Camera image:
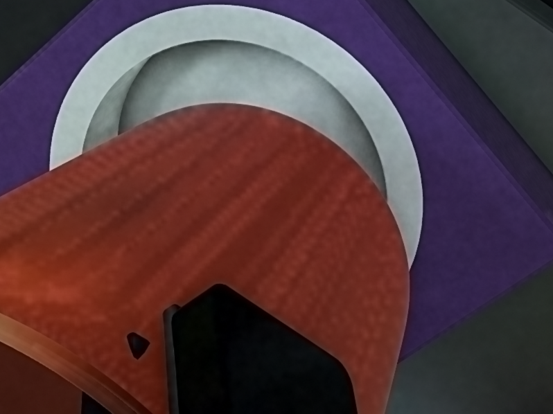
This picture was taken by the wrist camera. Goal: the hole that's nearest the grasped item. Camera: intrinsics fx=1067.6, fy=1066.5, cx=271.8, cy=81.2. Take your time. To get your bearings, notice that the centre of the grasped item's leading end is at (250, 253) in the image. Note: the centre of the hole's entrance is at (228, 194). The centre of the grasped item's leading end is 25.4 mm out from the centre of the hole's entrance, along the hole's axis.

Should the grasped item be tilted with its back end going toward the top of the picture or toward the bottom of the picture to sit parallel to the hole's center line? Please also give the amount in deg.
Up, 4°
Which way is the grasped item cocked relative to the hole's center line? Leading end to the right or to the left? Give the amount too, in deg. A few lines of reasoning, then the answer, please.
Leading end at (250, 253)
30 mm back along its center line: (174, 349)
If it were straight, that would be at (198, 339)
The difference has a component of 25.0 px to the left
At about 6.6 px/mm, that's 25.0 / 6.6 = 3.8 mm
Its back end leans asin(3.8 / 30) = 7° that way, so its leading end points to the right
Answer: Right, 7°
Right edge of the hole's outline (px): (387, 208)
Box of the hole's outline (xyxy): [80, 40, 386, 337]
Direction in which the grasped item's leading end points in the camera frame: [0.35, -0.33, 0.88]
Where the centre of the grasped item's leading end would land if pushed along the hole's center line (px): (283, 199)
